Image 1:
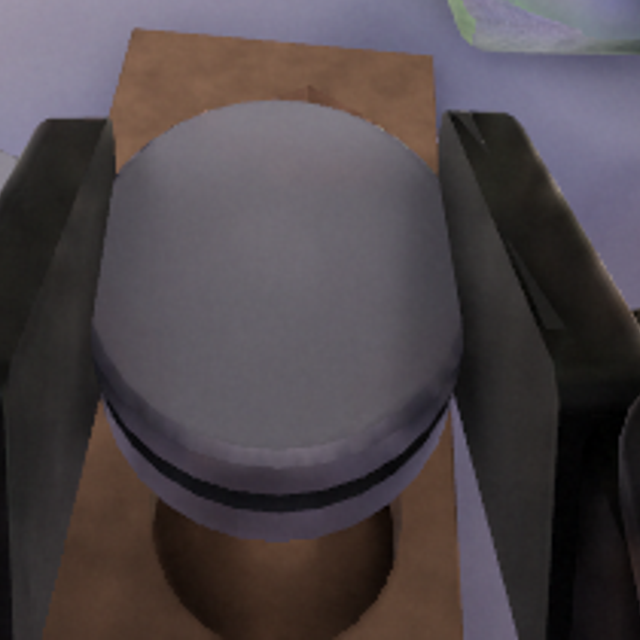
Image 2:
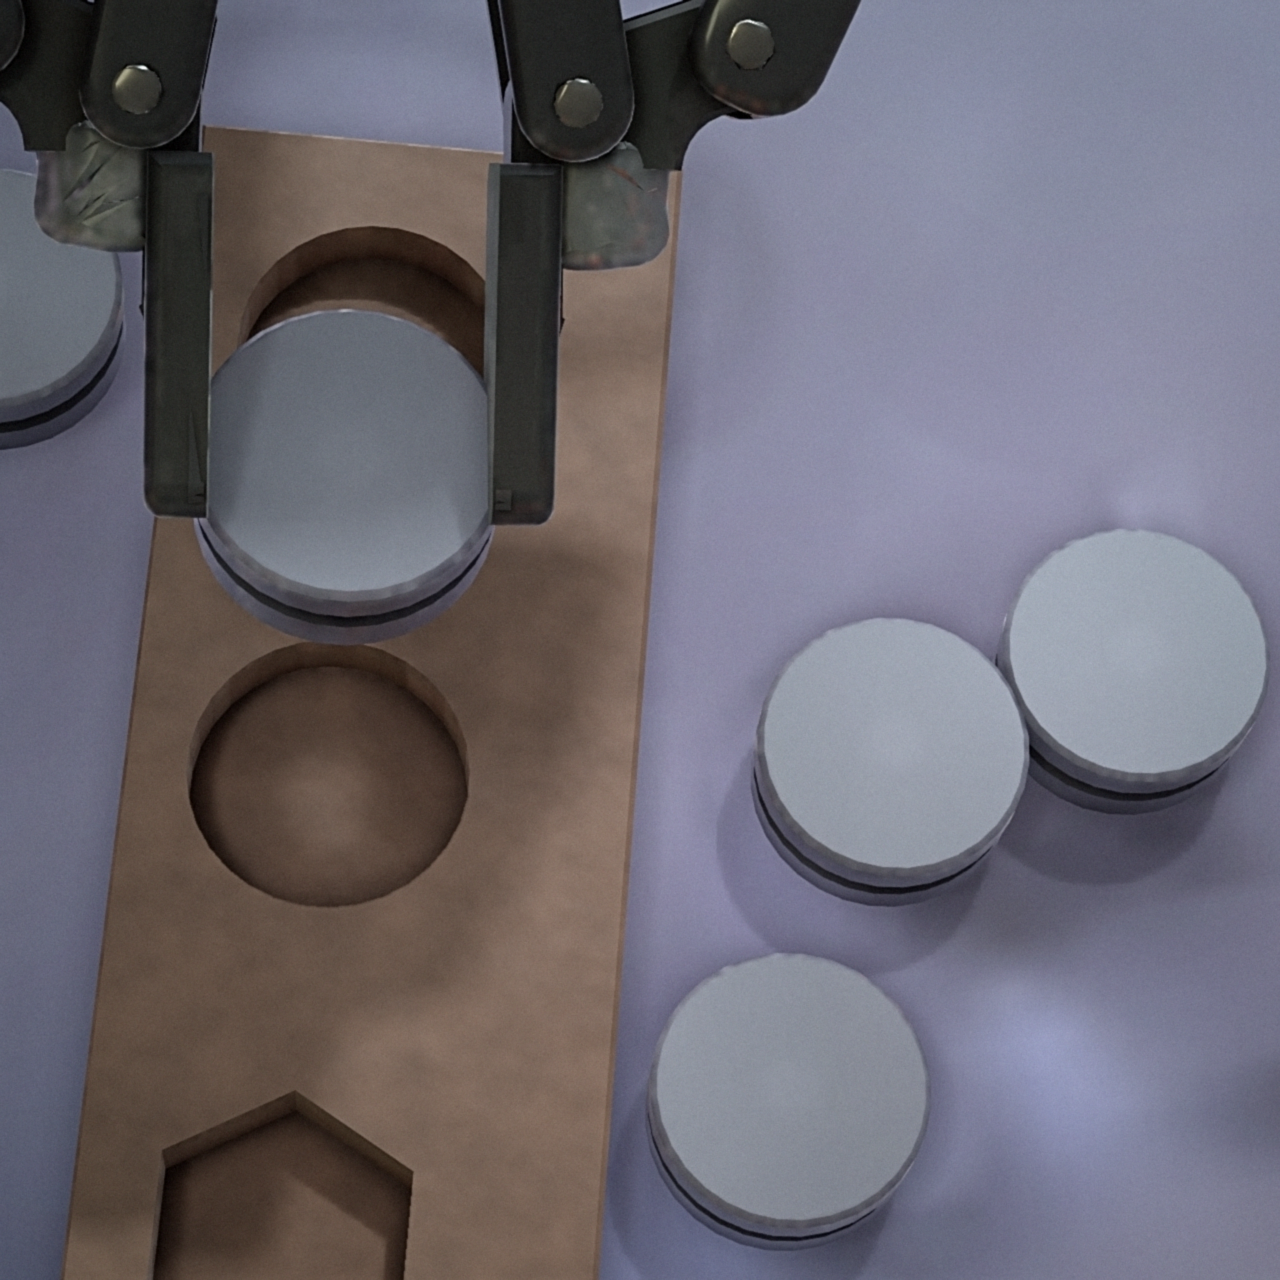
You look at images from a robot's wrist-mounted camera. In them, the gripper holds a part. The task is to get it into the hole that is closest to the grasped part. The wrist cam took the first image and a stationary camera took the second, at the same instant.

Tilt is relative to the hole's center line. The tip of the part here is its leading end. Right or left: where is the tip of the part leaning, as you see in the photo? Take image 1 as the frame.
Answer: right
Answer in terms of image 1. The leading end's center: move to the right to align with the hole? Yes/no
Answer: Yes
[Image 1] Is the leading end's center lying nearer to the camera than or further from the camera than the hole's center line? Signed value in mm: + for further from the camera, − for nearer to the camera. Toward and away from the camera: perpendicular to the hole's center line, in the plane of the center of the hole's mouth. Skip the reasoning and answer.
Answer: -10.6
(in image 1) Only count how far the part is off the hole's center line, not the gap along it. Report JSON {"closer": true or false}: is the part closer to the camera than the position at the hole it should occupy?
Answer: {"closer": true}
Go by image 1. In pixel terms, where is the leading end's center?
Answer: [276, 345]
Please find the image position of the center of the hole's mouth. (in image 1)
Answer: [276, 498]
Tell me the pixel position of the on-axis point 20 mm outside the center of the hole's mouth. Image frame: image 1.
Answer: [281, 430]
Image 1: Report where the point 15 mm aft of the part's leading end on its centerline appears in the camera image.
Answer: [276, 254]
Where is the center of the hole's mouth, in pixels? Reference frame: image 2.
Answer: [328, 772]
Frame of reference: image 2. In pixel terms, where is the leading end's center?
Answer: [344, 506]
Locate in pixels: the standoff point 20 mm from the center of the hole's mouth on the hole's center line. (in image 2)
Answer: [327, 717]
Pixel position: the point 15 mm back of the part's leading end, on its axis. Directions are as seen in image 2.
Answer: [348, 453]
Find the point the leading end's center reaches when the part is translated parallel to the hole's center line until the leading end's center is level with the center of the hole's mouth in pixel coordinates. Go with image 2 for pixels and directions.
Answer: [346, 692]
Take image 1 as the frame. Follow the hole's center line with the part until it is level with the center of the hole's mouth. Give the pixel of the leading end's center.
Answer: [259, 586]
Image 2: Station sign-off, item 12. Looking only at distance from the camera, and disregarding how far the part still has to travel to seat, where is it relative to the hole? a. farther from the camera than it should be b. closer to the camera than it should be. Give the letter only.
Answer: a
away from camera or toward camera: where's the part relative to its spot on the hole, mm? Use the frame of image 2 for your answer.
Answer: away from camera, 10.4 mm
